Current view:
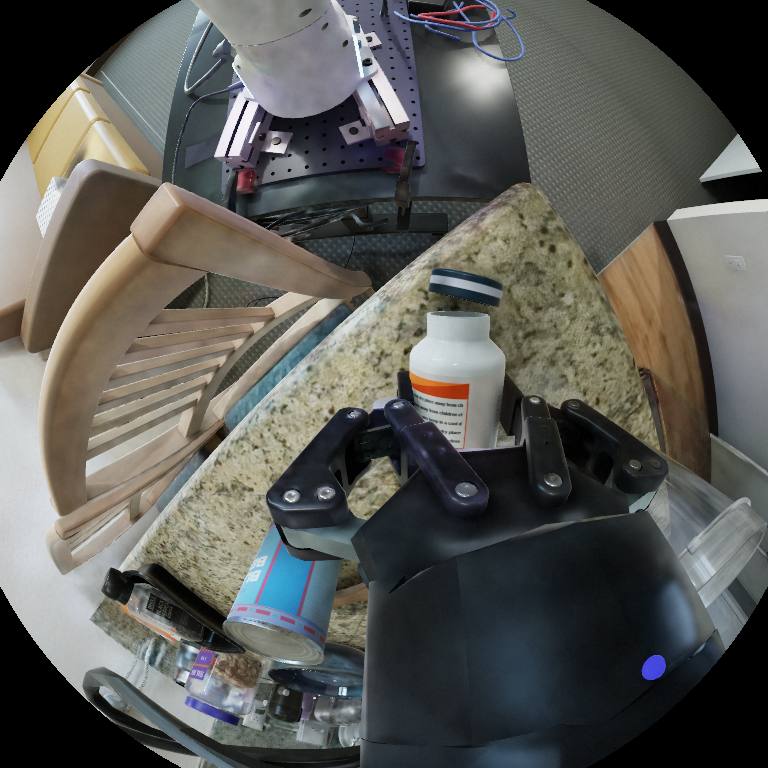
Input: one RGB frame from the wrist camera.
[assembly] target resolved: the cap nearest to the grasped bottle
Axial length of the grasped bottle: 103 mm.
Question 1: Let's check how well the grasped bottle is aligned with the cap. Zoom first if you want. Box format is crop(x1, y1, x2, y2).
crop(330, 240, 580, 490)
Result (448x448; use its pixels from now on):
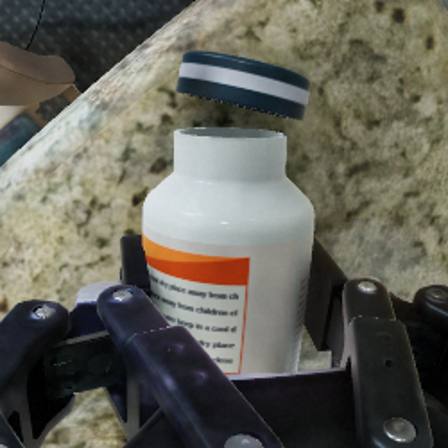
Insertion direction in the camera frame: [0.18, -0.93, -0.31]
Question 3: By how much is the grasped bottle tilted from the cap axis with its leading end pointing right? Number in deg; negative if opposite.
-11
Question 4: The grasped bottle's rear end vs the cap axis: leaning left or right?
Right
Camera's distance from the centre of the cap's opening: 16.6 cm
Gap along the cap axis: 8.0 mm
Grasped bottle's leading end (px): (230, 132)
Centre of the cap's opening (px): (239, 106)
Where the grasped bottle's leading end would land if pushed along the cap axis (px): (236, 104)
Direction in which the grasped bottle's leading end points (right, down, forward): [-0.03, -0.95, -0.32]
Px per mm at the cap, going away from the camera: 0.0
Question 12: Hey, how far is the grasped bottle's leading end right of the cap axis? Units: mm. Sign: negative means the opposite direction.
-1.0
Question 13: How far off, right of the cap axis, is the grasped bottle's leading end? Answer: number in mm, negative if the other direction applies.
-1.0
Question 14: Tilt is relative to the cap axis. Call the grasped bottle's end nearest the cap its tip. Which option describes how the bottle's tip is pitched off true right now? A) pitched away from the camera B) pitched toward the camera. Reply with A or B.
B
